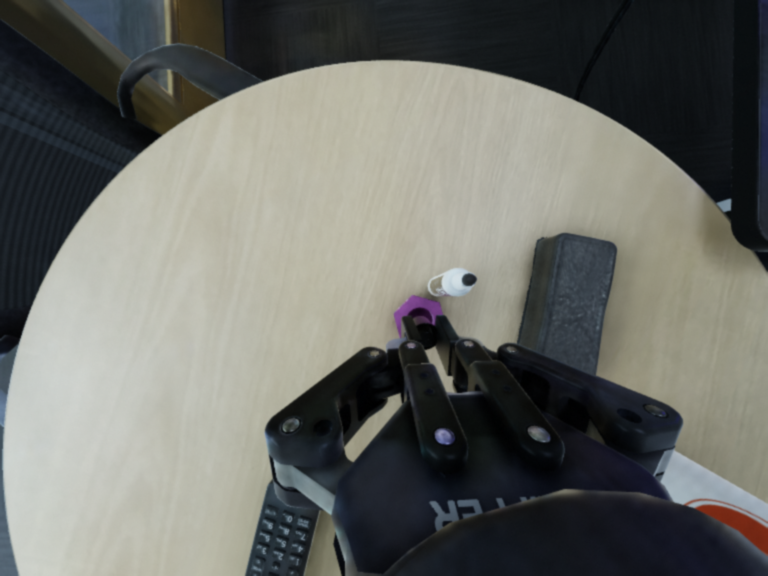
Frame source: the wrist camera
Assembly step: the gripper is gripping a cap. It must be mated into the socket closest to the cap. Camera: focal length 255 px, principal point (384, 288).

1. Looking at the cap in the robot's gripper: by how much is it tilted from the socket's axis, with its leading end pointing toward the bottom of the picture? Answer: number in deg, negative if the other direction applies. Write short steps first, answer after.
Leading end at (419, 325)
20 mm back along its center line: (424, 335)
If it were straight, that would be at (421, 329)
The difference has a component of 5.9 px toward the bottom of the picture
At about 1.53 px/mm, that's 5.9 / 1.53 = 3.9 mm
Its back end leans asin(3.9 / 20) = 11° that way, so its leading end points toward the top of the picture
So: -11
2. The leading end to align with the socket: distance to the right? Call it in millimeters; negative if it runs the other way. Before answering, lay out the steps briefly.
Leading end at (419, 325), socket at (420, 321)
Gap along the axis ≈ 18.7 mm
Pushed straight in, it lands at (418, 322)
Its miss has a component of 1.7 px to the left
Scale that way ≈ 1.25 px/mm
Offset = 1.7 / 1.25 = 1.4 mm
So: 1.4
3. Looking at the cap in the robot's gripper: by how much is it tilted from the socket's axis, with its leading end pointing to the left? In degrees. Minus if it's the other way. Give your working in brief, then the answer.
Leading end at (419, 325)
20 mm back along its center line: (424, 335)
If it were straight, that would be at (421, 329)
The difference has a component of 2.4 px to the right
At about 1.54 px/mm, that's 2.4 / 1.54 = 1.6 mm
Its back end leans asin(1.6 / 20) = 5° that way, so its leading end points to the left
So: 5
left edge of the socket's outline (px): (405, 321)
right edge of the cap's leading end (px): (430, 325)
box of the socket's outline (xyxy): [405, 307, 434, 336]
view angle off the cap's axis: 20°
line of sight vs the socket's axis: 7°
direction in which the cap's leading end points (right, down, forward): [-0.01, -0.17, 0.99]
